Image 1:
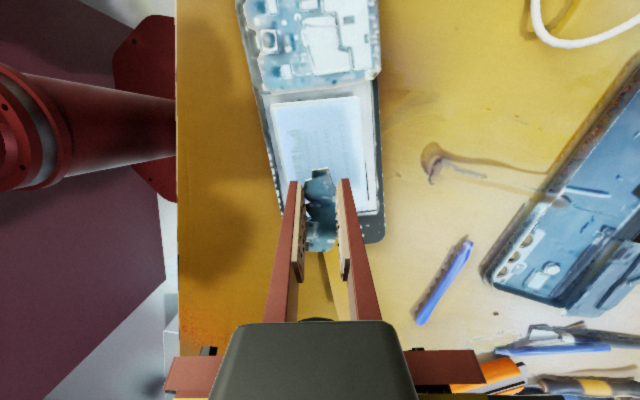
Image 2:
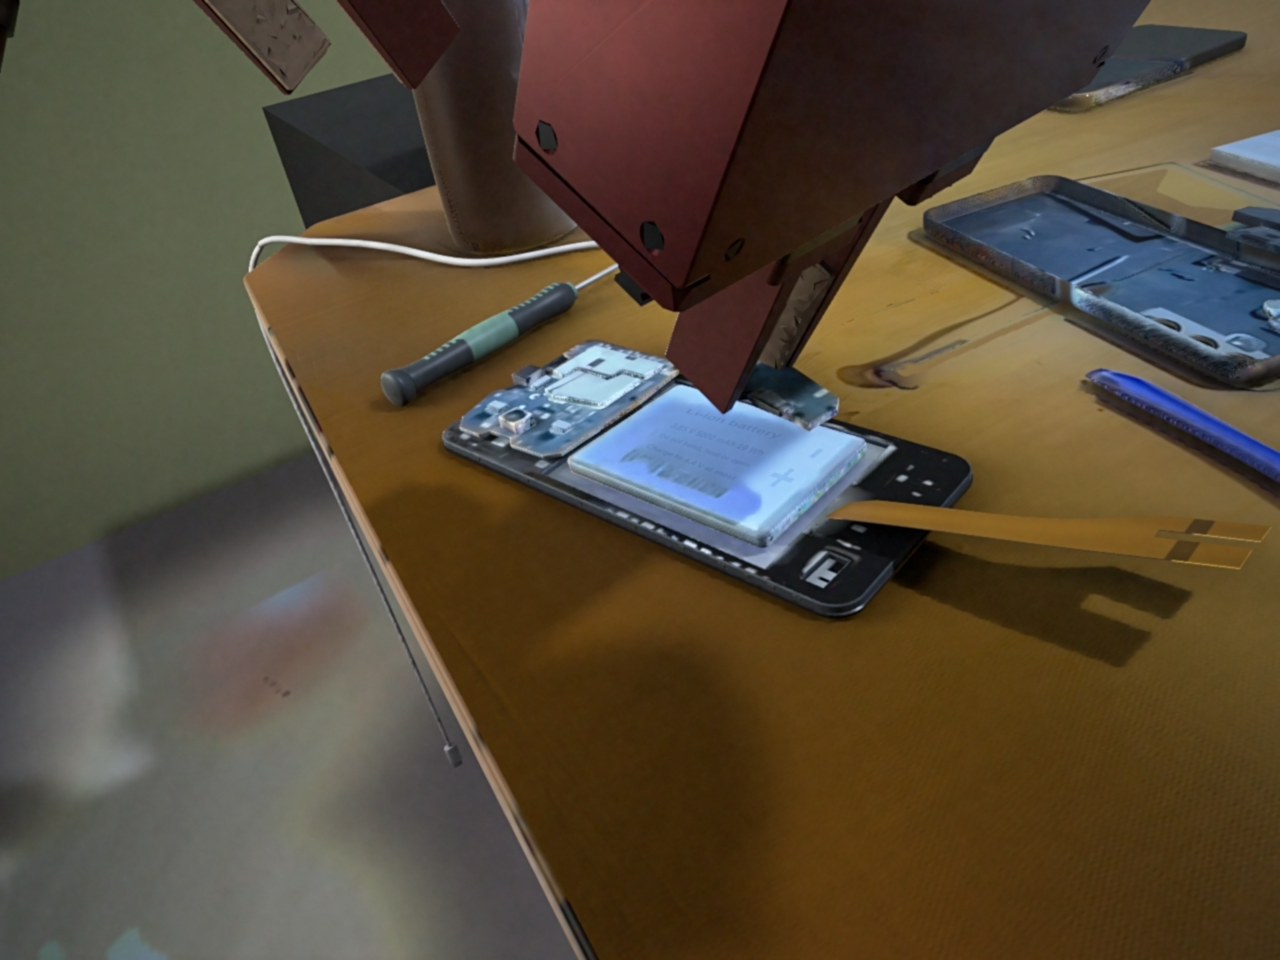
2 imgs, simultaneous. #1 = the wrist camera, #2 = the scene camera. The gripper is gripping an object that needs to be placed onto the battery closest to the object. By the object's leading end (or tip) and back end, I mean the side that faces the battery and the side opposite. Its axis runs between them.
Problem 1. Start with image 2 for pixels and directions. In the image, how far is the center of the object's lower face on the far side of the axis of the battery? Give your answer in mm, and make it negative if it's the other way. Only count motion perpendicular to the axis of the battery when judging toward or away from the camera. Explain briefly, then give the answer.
Leading end at (761, 387), battery at (712, 448)
Gap along the axis ≈ 29.4 mm
Pushed straight on, it lands at (767, 475)
Its miss has a component of 31.8 px towards the camera
Scale that way ≈ 1.92 px/mm
Offset = 31.8 / 1.92 = 16.6 mm
Answer: -16.6
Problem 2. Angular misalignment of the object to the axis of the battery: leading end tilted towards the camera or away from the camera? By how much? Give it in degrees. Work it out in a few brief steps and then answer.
If it were straight, the object would be seen about 60° from end-on
It's seen about 59° from end-on
Its back end leans 60 - 59 = 1° towards the camera, so its leading end points away from the camera
Answer: away, 1°
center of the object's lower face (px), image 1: (322, 211)
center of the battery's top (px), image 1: (322, 161)
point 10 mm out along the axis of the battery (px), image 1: (322, 164)
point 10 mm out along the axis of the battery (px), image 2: (708, 421)
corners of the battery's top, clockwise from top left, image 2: (563, 458), (671, 380), (869, 438), (765, 539)
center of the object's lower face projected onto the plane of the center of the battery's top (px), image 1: (322, 195)
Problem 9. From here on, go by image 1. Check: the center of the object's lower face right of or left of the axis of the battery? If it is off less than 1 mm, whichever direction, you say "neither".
neither
